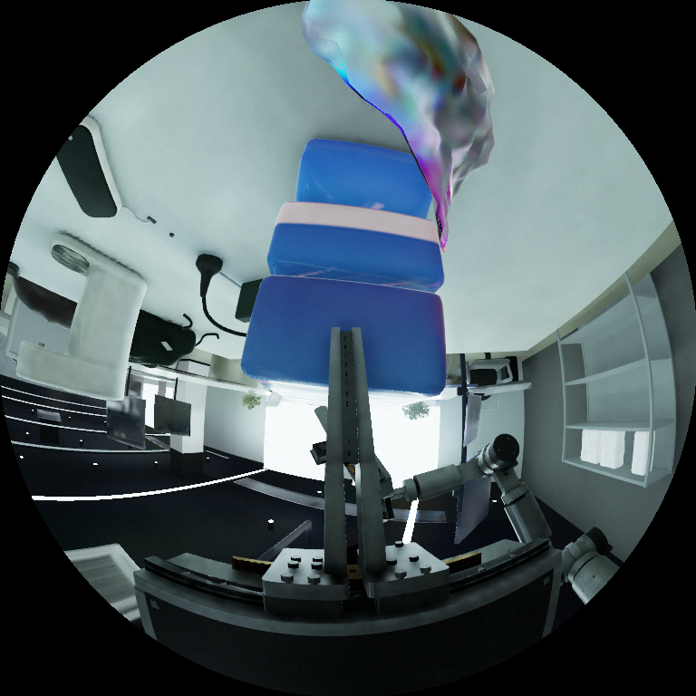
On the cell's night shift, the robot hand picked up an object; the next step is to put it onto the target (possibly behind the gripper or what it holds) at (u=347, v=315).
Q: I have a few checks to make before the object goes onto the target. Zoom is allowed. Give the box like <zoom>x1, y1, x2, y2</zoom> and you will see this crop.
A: <zoom>200, 180, 530, 510</zoom>
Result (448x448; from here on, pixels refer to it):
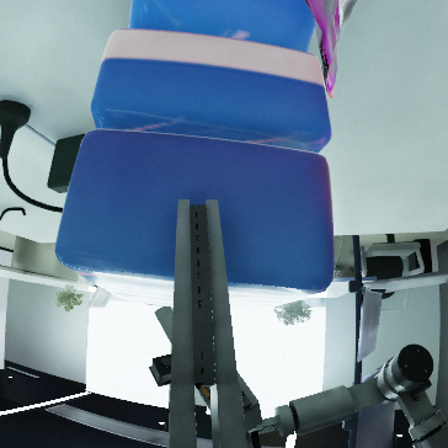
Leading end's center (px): (199, 201)
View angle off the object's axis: 67°
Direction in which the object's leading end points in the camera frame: [0.09, -0.95, 0.31]
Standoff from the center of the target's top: 11 mm
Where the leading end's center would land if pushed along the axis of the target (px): (200, 183)
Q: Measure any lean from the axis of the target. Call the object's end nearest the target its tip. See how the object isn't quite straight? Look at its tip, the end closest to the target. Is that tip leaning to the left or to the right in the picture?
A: Right
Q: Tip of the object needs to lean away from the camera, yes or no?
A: No
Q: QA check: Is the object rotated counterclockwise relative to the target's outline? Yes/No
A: Yes
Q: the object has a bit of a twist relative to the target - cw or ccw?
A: ccw
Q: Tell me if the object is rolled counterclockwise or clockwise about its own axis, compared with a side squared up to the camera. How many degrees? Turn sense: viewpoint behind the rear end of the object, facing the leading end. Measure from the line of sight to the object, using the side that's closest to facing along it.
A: 0°
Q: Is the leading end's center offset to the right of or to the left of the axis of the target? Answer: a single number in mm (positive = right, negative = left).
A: 1
